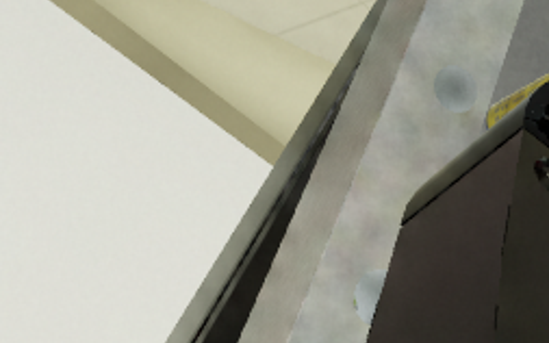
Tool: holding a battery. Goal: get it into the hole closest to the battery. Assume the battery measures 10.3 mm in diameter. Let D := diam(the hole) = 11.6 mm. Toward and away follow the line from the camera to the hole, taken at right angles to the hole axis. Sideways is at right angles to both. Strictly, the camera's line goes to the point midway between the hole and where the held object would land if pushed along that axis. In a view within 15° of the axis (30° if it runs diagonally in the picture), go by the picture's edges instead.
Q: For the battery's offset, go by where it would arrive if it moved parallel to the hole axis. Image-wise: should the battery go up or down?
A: Up
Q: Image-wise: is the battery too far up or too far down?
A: Too far down
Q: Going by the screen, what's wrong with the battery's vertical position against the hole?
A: It's low
